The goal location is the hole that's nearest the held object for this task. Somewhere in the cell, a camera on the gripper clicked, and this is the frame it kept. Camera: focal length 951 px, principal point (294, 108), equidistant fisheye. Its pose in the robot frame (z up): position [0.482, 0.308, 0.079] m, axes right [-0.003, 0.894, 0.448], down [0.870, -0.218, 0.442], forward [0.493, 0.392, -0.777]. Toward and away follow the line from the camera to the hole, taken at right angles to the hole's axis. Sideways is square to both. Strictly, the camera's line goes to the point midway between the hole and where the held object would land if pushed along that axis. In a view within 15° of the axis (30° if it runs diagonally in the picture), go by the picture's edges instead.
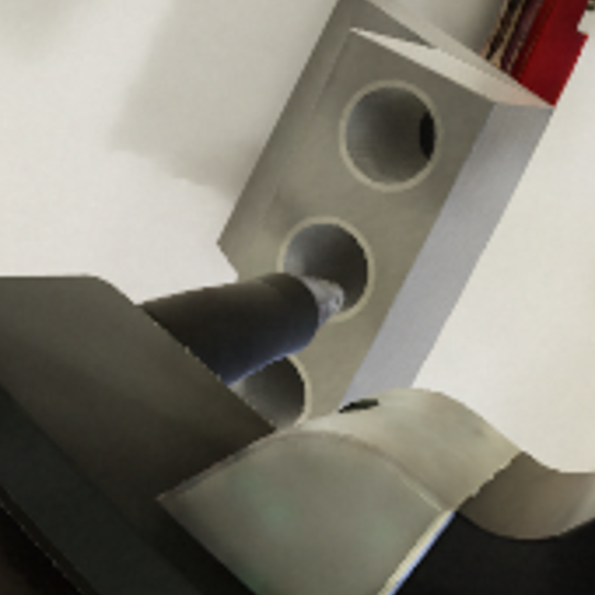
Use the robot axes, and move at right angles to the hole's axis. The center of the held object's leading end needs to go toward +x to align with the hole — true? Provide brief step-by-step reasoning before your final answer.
Move toward the bottom of the picture ≈ -4.1 mm, along [0.72, 0.00, 0.69]
Move further from the camera ≈ -0.2 mm, along [0.52, -0.66, -0.54]
x: -4.1 × 0.72 + -0.2 × 0.52 = -3.1 mm
Answer: no

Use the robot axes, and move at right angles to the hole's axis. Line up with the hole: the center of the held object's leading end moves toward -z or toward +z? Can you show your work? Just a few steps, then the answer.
Move toward the bottom of the picture ≈ -4.1 mm, along [0.72, 0.00, 0.69]
Move further from the camera ≈ -0.2 mm, along [0.52, -0.66, -0.54]
z: -4.1 × 0.69 + -0.2 × -0.54 = -2.7 mm
Answer: -z

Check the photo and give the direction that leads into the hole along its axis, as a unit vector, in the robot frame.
[0.46, 0.75, -0.48]

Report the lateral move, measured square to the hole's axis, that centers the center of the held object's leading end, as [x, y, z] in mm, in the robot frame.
[-3.0, 0.1, -2.8]

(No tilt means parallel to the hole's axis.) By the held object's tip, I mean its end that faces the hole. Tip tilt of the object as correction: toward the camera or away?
As correction, the tip should be tilted 5° toward the camera.

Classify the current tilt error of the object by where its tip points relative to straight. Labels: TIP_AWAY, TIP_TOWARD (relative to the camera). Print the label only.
TIP_AWAY

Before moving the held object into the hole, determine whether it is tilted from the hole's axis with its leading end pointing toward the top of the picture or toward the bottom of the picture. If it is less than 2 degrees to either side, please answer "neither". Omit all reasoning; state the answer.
neither

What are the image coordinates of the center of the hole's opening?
(325, 269)

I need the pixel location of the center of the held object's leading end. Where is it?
(331, 295)

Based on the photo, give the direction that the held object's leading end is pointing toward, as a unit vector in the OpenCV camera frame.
[0.38, 0.06, 0.92]

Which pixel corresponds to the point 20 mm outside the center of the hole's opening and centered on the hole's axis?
(261, 288)

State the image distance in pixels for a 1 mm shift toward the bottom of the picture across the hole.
6.5

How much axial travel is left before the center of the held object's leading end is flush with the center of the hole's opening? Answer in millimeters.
0.6 mm

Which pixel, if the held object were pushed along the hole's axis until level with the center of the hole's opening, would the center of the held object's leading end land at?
(332, 295)
